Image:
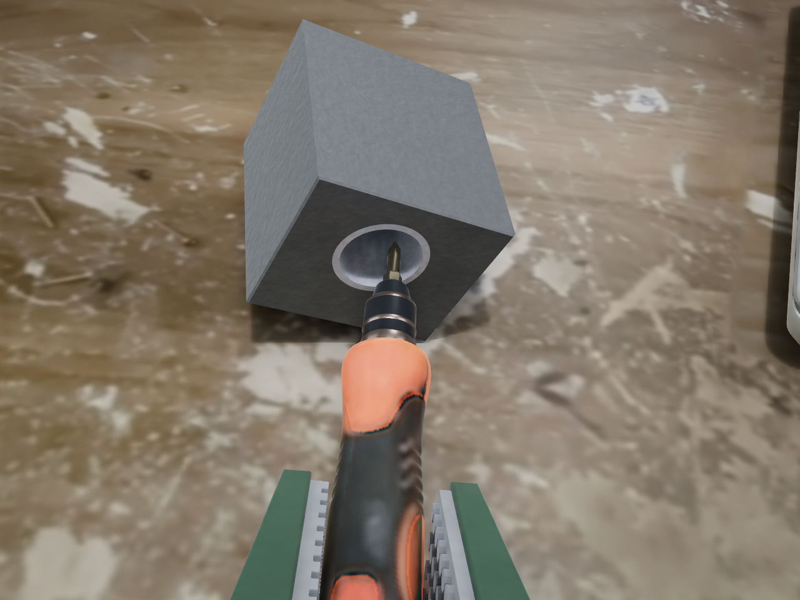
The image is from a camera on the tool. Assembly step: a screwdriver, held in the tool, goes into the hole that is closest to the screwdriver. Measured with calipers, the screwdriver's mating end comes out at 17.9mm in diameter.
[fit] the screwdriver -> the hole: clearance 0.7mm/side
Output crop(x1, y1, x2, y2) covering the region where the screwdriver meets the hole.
crop(260, 80, 670, 490)
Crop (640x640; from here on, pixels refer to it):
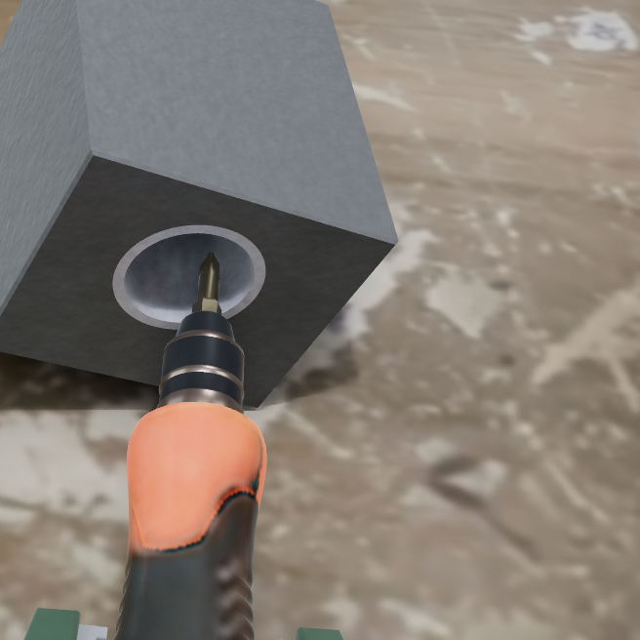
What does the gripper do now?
Tilt the screwdriver's rear end 10° to the right, pivoting on its leading end. Shift the screwdriver 3.7 mm to the left and 5.2 mm away from the viewer. Then push it straight in.
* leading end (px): (210, 253)
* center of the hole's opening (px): (189, 279)
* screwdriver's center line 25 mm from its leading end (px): (201, 396)
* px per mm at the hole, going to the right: 6.8
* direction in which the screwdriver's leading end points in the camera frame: [0.05, -0.80, 0.60]
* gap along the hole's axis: 0.4 mm
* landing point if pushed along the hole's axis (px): (210, 251)
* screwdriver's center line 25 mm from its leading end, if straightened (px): (234, 390)
